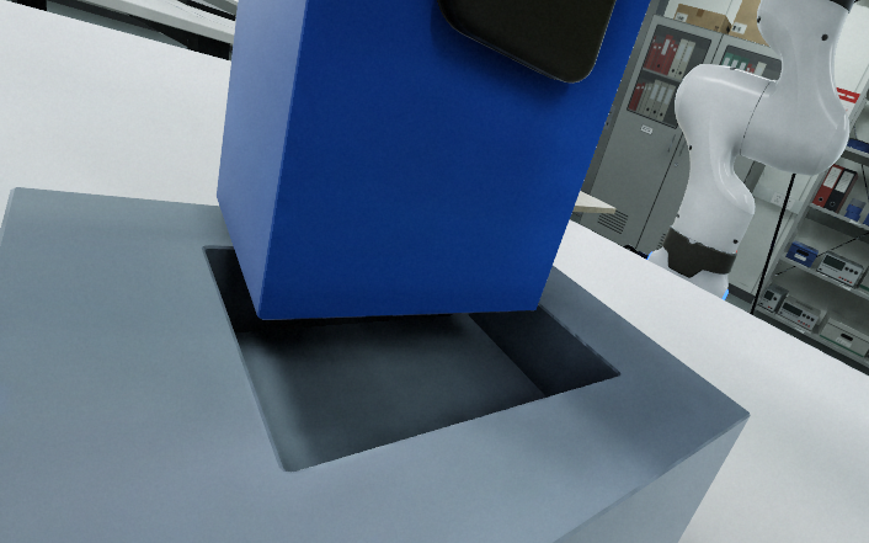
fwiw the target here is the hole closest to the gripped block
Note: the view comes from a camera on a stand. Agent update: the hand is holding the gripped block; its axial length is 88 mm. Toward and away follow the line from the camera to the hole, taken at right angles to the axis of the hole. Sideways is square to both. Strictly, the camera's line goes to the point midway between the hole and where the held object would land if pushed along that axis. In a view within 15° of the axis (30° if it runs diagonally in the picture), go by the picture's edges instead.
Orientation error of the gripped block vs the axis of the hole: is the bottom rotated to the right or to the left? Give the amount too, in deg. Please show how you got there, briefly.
Bottom at [385, 257]
30 mm back along its center line: [422, 106]
If it were straight, that would be at [418, 104]
The difference has a component of 4.3 px to the right
At about 6.55 px/mm, that's 4.3 / 6.55 = 0.7 mm
Its upper end leans asin(0.7 / 30) = 1° that way, so its bottom points to the left
Final answer: Left, 1°
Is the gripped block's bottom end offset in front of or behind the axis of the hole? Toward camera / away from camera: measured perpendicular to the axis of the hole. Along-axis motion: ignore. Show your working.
Bottom at [385, 257], hole at [430, 315]
Gap along the axis ≈ 1.9 mm
Pushed straight in, it lands at [383, 265]
Its miss has a component of 40.9 px away from the viewer
Scale that way ≈ 2.41 px/mm
Offset = 40.9 / 2.41 = 17.0 mm
Final answer: Behind
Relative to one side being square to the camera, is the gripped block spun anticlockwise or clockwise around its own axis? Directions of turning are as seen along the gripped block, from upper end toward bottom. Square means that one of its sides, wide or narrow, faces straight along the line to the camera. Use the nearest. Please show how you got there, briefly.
Across its bottom, its midline runs from [232, 247] to [485, 263]
Square to the camera, that would run from [239, 227] to [497, 280]
So it's rolled about 23° anticlockwise
Final answer: Anticlockwise
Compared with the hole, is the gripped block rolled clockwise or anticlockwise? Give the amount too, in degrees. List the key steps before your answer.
Across its bottom, its midline runs from [232, 247] to [485, 263]
Matched to the hole, that would run from [233, 249] to [484, 262]
So it's rolled about 2° clockwise
Final answer: Clockwise, 2°
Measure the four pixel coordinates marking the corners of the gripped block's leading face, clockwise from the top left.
[215, 196], [445, 226], [537, 311], [258, 322]
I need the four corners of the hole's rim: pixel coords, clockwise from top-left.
[201, 245], [484, 256], [622, 374], [284, 473]
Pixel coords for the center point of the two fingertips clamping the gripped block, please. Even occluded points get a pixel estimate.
[437, 41]
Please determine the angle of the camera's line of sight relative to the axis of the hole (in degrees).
61°
